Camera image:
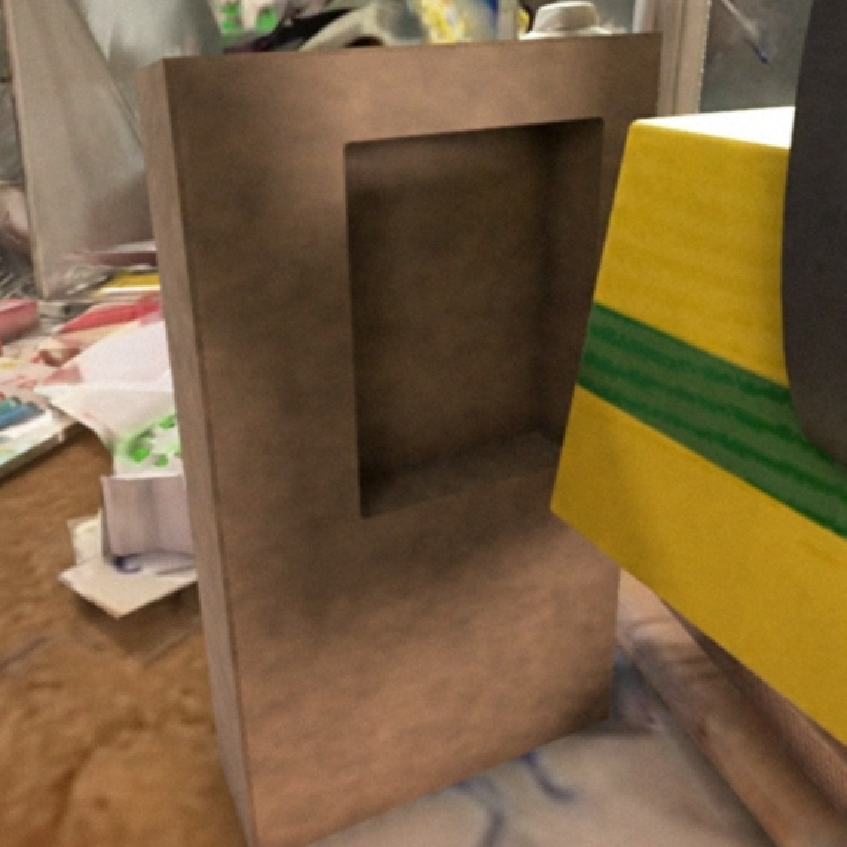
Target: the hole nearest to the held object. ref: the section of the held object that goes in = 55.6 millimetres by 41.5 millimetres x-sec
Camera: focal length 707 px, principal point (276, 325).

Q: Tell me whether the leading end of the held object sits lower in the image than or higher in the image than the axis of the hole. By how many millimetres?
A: 11 mm higher

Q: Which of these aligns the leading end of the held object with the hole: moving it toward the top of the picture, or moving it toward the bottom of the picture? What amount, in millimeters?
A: 11 mm down

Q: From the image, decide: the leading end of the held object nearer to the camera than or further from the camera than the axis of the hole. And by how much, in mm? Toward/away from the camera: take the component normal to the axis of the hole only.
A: 20 mm further

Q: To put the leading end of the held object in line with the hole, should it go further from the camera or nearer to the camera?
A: Nearer

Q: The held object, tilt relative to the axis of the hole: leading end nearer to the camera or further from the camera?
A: Nearer

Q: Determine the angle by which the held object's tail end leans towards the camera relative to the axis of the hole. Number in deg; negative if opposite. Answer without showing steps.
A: -10

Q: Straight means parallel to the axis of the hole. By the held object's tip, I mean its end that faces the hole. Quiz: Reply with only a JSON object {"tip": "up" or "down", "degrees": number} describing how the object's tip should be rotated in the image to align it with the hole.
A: {"tip": "down", "degrees": 6}

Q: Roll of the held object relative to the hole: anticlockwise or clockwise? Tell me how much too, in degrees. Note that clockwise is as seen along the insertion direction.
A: 1° clockwise
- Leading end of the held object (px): (686, 312)
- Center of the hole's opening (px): (480, 321)
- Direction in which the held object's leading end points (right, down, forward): [-0.45, -0.38, 0.81]
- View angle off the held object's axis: 61°
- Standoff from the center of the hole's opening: 17 mm
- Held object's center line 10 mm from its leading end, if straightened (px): (752, 330)
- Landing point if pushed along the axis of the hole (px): (598, 288)
